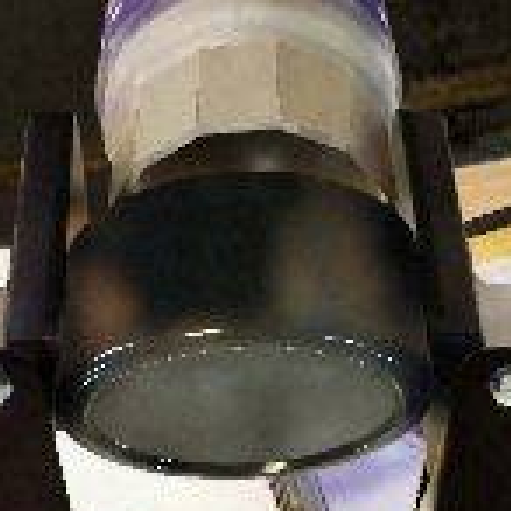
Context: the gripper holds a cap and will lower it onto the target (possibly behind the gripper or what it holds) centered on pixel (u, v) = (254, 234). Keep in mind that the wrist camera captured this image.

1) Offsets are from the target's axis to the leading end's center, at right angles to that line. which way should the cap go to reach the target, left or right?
right
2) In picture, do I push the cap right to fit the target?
Yes
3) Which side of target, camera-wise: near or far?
Near.
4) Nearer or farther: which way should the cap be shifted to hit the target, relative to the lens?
Farther
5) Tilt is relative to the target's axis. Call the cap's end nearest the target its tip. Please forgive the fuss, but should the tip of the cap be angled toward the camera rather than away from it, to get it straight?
No
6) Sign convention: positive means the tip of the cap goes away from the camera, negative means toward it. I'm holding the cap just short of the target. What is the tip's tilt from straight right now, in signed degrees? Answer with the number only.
-14.3
